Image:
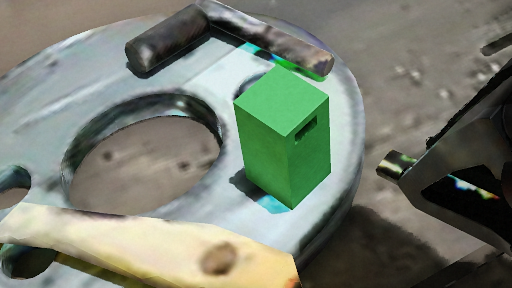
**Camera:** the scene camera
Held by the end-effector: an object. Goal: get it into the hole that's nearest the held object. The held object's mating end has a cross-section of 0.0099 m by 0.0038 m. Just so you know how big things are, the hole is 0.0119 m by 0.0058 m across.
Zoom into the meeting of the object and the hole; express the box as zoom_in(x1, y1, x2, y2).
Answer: zoom_in(230, 50, 420, 240)
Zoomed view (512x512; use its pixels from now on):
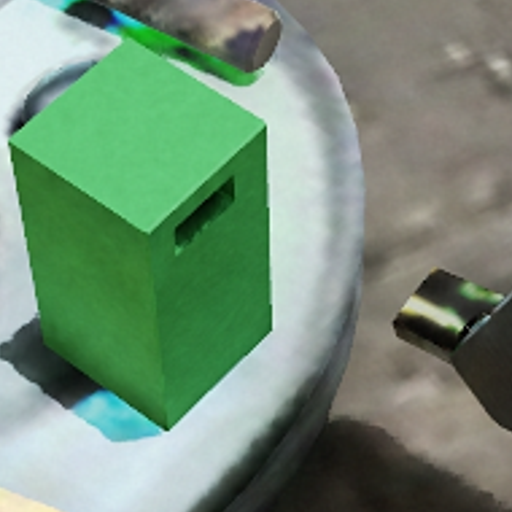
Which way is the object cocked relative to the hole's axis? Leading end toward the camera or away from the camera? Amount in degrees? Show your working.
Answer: Leading end at (415, 301)
10 mm back along its center line: (482, 333)
If it were straight, that would be at (481, 343)
The difference has a component of 3.2 px toward the camera
At about 2.51 px/mm, that's 3.2 / 2.51 = 1.3 mm
Its rear end leans asin(1.3 / 10) = 7° that way, so its leading end points away from the camera
Answer: away, 7°
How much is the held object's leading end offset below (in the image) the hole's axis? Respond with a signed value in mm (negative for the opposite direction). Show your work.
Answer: Leading end at (415, 301), hole at (204, 215)
Gap along the axis ≈ 30.6 mm
Pushed straight in, it lands at (227, 181)
Its miss has a component of 40.6 px up in the image
Scale that way ≈ 7.64 px/mm
Offset = 40.6 / 7.64 = 5.3 mm
Answer: -5.3
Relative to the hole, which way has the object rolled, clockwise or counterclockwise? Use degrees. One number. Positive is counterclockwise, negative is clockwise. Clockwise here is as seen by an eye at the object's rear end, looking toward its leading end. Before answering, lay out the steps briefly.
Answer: Across its leading end, its midline runs from (393, 329) to (436, 273)
Matched to the hole, that would run from (392, 325) to (437, 277)
So it's rolled about 8° counterclockwise
Answer: 8
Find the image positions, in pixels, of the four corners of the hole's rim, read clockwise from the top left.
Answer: (173, 229), (233, 173), (234, 201), (175, 256)
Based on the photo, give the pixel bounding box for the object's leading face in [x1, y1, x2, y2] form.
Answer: [390, 264, 439, 337]
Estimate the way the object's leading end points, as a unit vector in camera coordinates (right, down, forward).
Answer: [-0.72, -0.37, 0.58]
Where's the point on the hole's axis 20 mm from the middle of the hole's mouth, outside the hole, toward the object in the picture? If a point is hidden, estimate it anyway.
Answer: (324, 293)
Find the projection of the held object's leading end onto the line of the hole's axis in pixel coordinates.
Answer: (390, 336)
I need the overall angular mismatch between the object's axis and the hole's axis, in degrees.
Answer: 10°
